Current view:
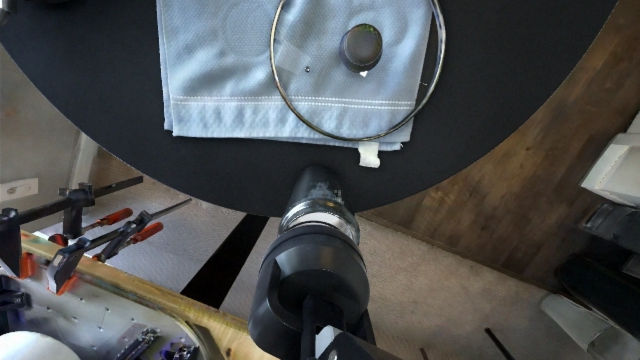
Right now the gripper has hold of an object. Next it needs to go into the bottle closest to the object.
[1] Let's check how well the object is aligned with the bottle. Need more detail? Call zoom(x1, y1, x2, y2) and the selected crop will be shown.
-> zoom(240, 180, 370, 310)
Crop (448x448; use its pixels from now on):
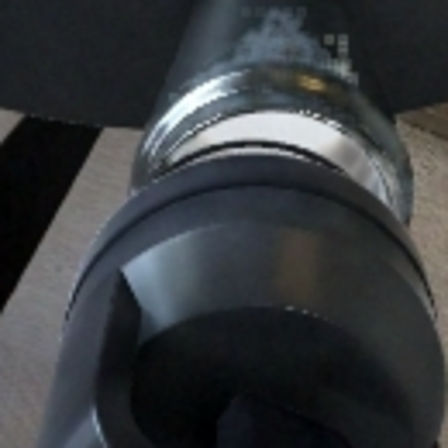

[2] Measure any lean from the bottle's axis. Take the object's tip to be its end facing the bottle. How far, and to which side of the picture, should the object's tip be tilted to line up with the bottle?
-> 2° to the right

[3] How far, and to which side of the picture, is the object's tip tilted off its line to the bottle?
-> 2° to the left

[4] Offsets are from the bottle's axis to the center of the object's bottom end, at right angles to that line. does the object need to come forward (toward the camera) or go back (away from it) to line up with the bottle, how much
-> back, 4 mm

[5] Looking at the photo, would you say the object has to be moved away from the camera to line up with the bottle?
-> Yes

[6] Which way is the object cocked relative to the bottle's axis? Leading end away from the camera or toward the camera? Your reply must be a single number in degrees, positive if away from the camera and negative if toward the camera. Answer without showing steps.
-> 0

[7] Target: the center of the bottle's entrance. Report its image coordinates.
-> (271, 231)

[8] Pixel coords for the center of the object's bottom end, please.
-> (250, 266)

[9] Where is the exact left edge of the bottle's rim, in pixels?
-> (144, 228)

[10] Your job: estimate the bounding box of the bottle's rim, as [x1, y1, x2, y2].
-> [145, 113, 397, 342]

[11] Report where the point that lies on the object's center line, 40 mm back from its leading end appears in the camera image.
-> (252, 381)

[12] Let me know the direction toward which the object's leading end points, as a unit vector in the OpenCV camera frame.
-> [-0.04, -0.23, 0.97]

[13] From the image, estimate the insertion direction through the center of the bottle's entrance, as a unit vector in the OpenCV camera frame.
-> [0.00, -0.23, 0.97]

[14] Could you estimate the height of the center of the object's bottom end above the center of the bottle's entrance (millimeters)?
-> 23 mm

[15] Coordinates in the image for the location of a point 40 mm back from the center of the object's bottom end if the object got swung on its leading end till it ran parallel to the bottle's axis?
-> (244, 381)

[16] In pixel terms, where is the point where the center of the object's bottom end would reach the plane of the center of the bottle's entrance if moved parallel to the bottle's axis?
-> (253, 218)
